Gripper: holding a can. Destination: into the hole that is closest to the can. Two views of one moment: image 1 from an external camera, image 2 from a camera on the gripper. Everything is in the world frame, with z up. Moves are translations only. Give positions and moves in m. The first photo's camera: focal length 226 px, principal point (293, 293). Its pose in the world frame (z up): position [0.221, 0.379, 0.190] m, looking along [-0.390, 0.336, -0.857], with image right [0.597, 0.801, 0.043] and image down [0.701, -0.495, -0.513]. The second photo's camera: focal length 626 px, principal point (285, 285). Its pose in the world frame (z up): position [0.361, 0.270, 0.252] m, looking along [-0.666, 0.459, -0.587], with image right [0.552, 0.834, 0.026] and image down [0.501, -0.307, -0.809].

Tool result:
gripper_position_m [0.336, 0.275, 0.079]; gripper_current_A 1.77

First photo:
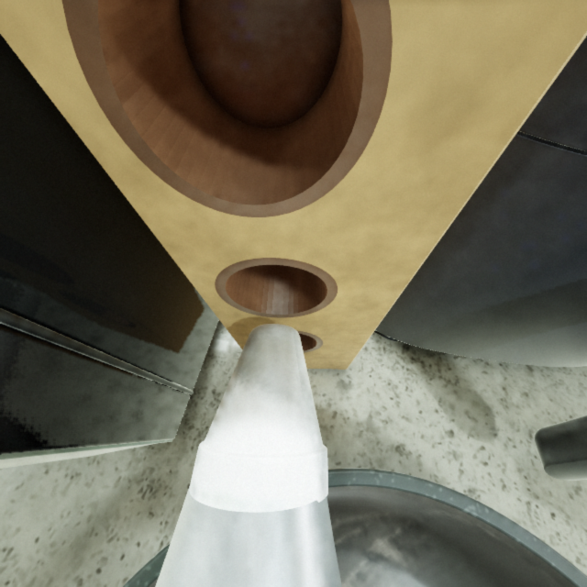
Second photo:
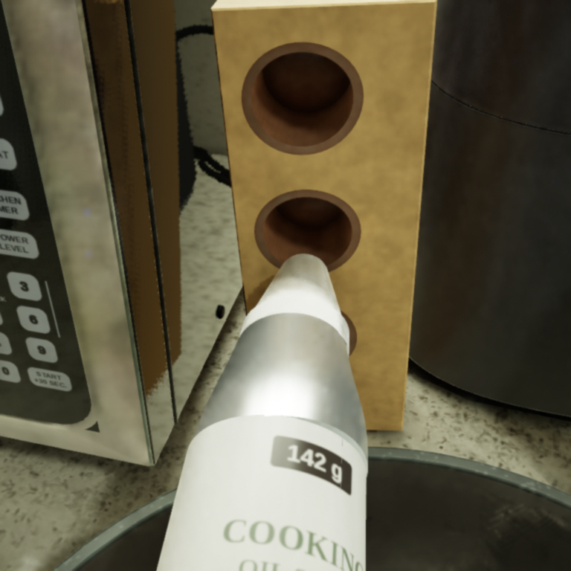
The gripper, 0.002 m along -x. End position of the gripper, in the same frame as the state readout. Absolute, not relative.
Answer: [0.334, 0.275, 0.079]
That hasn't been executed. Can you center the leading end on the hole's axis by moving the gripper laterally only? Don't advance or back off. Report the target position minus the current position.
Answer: [0.000, 0.000, 0.010]
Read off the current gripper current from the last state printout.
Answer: 1.77 A
